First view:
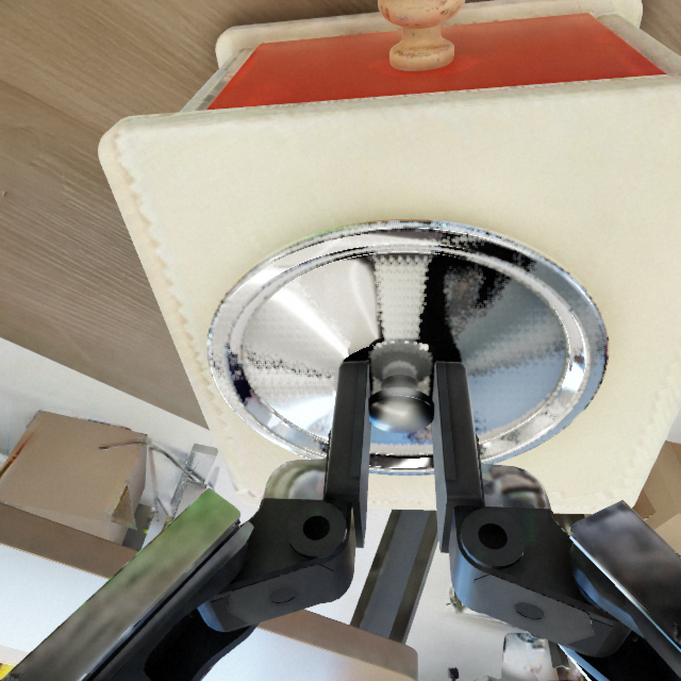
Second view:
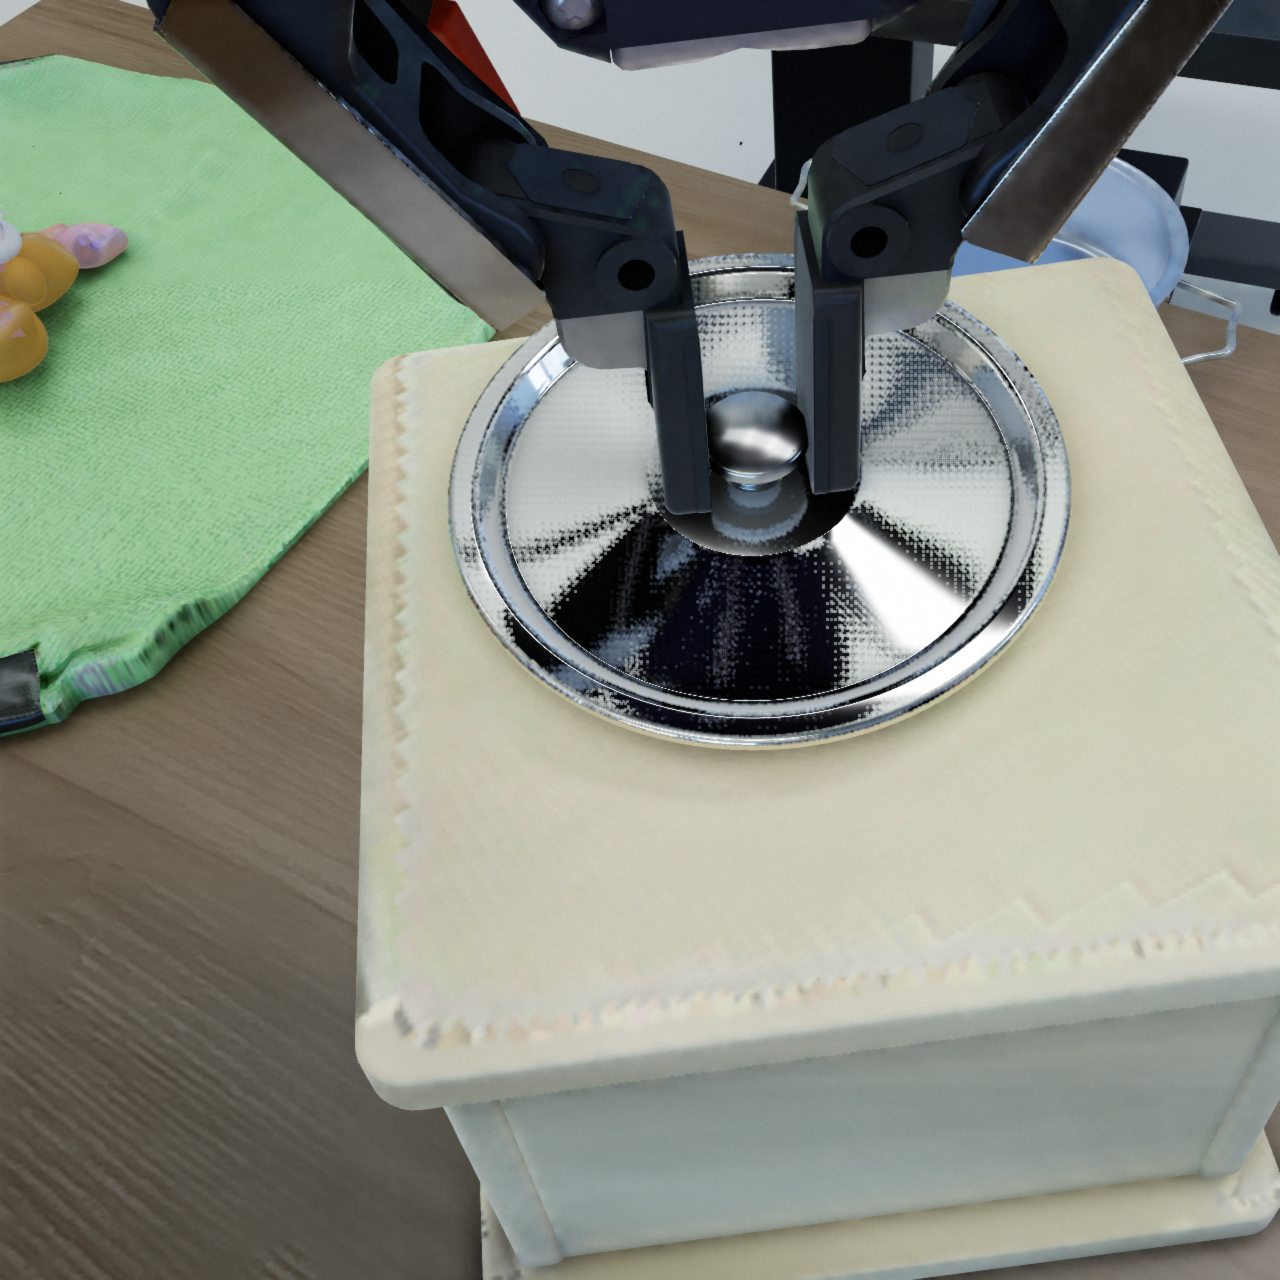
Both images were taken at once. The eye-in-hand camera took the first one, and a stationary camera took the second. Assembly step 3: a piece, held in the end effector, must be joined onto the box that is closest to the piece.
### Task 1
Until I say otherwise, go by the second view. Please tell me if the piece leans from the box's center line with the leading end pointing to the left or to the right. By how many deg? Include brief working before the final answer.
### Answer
Leading end at (754, 485)
10 mm back along its center line: (753, 445)
If it were straight, that would be at (751, 440)
The difference has a component of 1.2 px to the right
At about 6.43 px/mm, that's 1.2 / 6.43 = 0.2 mm
Its rear end leans asin(0.2 / 10) = 1° that way, so its leading end points to the left
Final answer: left, 1°

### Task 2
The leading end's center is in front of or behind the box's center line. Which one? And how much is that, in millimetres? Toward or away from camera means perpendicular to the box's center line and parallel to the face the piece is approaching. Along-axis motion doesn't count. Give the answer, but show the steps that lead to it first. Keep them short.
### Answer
The second view: leading end at (754, 485), box at (813, 590)
The first view: leading end at (399, 372), box at (426, 372)
Let g be the gap along the axis, d the offset away from the second view's camera, and s the offset to the right in the second view
s ≈ -9.0 mm
In the second view it looks 17.1 mm out along the axis: 0.66 g + 0.75 d + 0.02 s = 17.1
In the first view it looks -0.2 mm out along the axis: 0.71 g - 0.7 d + 0.12 s = -0.2
Solving: g = 12.8 mm, d = 11.8 mm
Final answer: behind, 11.8 mm

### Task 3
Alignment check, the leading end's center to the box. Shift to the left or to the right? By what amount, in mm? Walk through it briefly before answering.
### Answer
Leading end at (754, 485), box at (813, 590)
Gap along the axis ≈ 12.9 mm
Pushed straight on, it lands at (757, 540)
Its miss has a component of 54.5 px to the left
Scale that way ≈ 6.08 px/mm
Offset = 54.5 / 6.08 = 9.0 mm
Final answer: right, 9.0 mm

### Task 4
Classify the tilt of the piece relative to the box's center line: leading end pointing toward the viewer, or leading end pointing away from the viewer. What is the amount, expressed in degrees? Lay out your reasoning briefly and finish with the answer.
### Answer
Leading end at (754, 485)
10 mm back along its center line: (753, 445)
If it were straight, that would be at (751, 440)
The difference has a component of 5.2 px toward the viewer
At about 4.44 px/mm, that's 5.2 / 4.44 = 1.2 mm
Its rear end leans asin(1.2 / 10) = 7° that way, so its leading end points away from the viewer
Final answer: away, 7°

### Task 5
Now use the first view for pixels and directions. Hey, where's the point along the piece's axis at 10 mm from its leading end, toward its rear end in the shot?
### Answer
(399, 404)

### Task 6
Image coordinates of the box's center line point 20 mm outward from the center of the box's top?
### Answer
(428, 425)

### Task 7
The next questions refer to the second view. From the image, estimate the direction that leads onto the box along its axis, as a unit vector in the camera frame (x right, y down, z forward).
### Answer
[0.10, 0.63, 0.77]

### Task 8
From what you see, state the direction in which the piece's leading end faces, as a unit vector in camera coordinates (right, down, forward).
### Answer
[0.08, 0.54, 0.84]

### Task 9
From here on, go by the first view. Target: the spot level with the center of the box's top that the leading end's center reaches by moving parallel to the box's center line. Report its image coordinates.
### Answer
(400, 340)

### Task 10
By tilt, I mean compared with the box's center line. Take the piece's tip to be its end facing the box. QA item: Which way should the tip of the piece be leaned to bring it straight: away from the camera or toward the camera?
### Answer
The tip should be leaned 7° away from the camera.

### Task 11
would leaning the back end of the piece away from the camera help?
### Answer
no

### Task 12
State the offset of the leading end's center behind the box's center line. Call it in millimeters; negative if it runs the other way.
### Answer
-12.8

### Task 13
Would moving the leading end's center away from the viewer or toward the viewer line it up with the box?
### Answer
away
